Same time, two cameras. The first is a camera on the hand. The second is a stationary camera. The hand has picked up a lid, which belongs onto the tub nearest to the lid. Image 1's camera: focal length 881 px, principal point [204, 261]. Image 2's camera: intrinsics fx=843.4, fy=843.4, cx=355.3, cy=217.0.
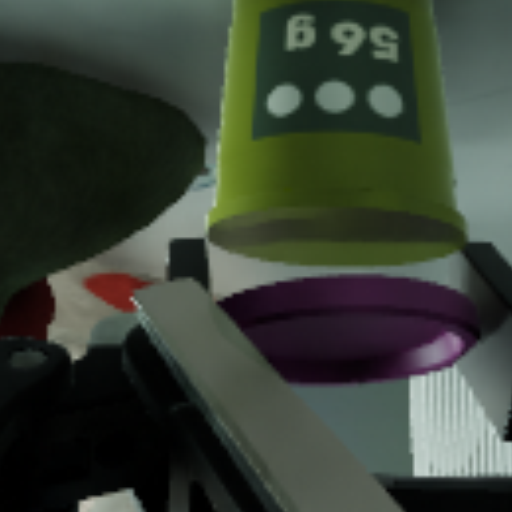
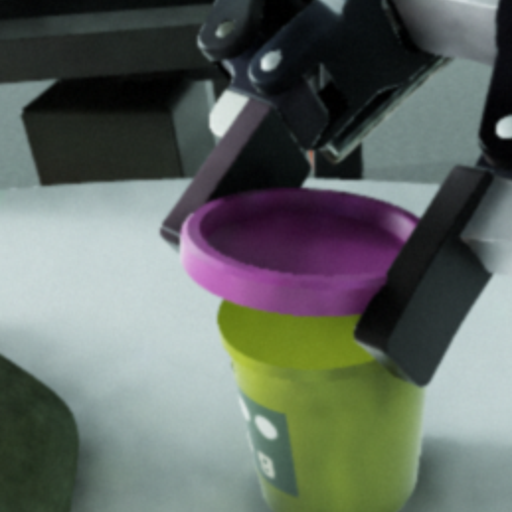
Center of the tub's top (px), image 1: [333, 241]
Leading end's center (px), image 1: [335, 321]
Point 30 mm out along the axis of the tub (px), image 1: [328, 407]
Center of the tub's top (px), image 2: [328, 302]
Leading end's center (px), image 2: [309, 258]
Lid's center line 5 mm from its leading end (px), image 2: [311, 234]
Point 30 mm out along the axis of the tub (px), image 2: [314, 171]
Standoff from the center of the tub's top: 13.9 mm
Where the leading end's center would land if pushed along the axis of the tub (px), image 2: [316, 317]
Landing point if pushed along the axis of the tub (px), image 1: [338, 248]

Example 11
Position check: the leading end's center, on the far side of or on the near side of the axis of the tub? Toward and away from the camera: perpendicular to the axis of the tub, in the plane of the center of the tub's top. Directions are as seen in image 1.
Far side

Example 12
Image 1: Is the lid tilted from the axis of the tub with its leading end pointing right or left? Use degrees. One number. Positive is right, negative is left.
-5

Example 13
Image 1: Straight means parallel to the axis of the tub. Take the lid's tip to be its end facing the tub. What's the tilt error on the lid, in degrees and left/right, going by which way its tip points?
5° left

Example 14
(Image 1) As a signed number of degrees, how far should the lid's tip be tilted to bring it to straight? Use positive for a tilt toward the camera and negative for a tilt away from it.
+9°

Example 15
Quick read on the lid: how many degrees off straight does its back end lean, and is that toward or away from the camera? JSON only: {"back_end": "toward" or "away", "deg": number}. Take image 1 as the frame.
{"back_end": "toward", "deg": 9}

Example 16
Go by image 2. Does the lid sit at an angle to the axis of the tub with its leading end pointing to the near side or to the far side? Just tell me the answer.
Near side
